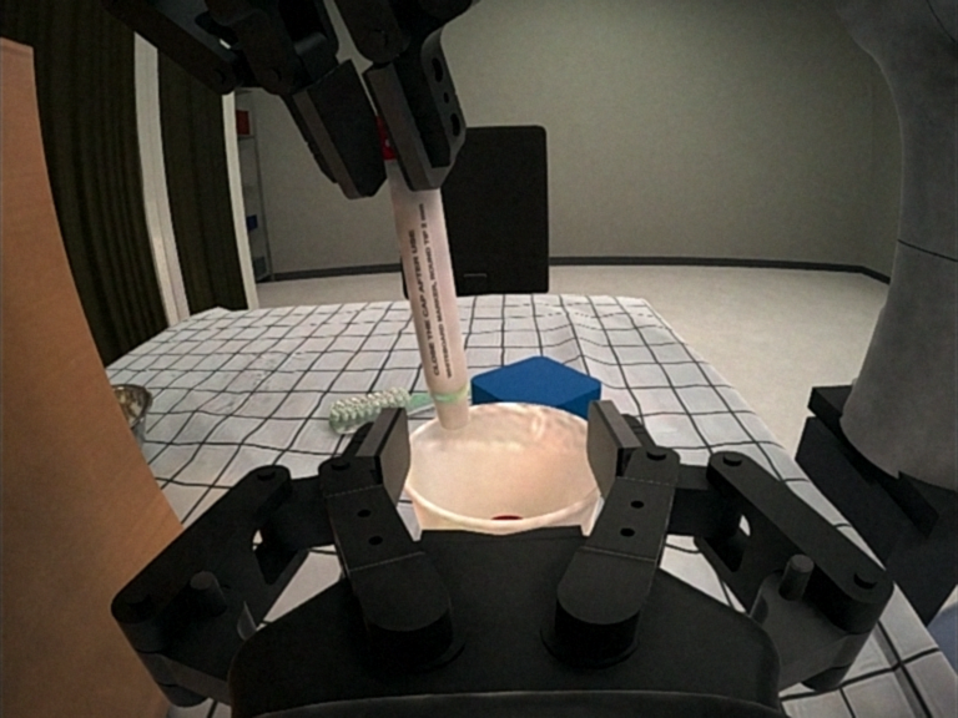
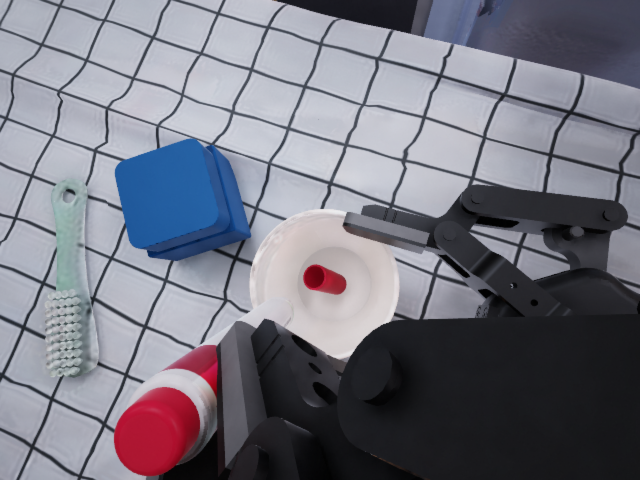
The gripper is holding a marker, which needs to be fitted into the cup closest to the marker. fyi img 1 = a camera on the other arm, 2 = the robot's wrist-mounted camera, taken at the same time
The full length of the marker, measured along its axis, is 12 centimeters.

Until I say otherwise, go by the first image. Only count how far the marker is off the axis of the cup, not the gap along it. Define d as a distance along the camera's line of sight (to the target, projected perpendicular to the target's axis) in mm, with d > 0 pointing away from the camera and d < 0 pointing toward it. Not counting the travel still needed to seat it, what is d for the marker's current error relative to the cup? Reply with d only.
14.9
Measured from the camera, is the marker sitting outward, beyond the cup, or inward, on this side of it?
Outward
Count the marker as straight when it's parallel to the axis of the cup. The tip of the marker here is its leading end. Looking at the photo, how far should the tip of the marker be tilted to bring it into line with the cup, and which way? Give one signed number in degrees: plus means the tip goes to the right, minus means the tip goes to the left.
-5°
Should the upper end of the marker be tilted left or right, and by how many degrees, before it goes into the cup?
Right, 5 degrees
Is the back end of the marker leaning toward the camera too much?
Yes
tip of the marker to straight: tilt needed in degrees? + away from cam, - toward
-3°
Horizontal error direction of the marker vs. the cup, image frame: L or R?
L
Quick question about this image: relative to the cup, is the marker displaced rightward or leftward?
It's displaced leftward.
